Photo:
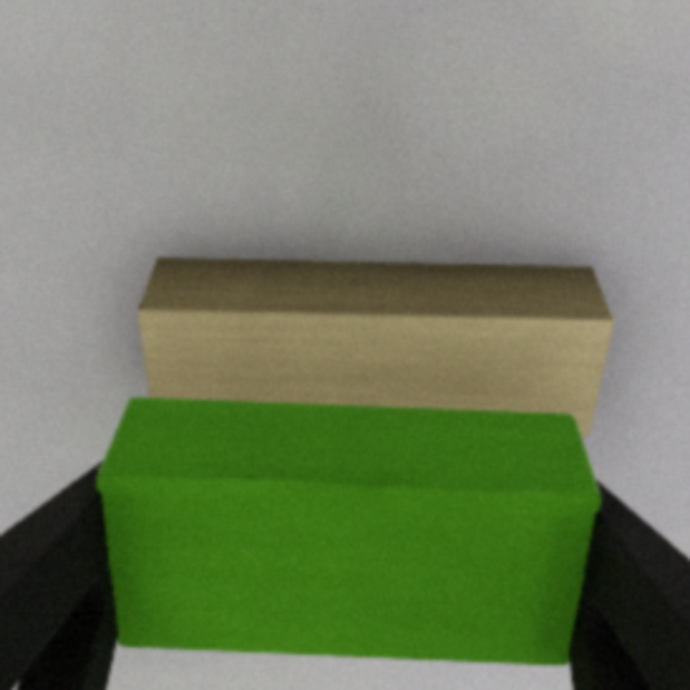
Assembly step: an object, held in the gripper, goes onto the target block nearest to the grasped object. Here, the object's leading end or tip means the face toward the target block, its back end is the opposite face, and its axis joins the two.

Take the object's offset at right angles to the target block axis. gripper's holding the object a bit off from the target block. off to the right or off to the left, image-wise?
to the left
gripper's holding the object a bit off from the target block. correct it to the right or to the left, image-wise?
to the right
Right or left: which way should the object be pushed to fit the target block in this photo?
It should be pushed to the right.
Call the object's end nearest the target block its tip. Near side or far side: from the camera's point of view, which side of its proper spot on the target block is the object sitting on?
Near side
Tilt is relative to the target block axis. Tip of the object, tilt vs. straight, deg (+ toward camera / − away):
-6°
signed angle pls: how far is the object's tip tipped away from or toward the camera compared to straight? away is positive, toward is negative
+6°
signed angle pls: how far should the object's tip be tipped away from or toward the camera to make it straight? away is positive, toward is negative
-6°
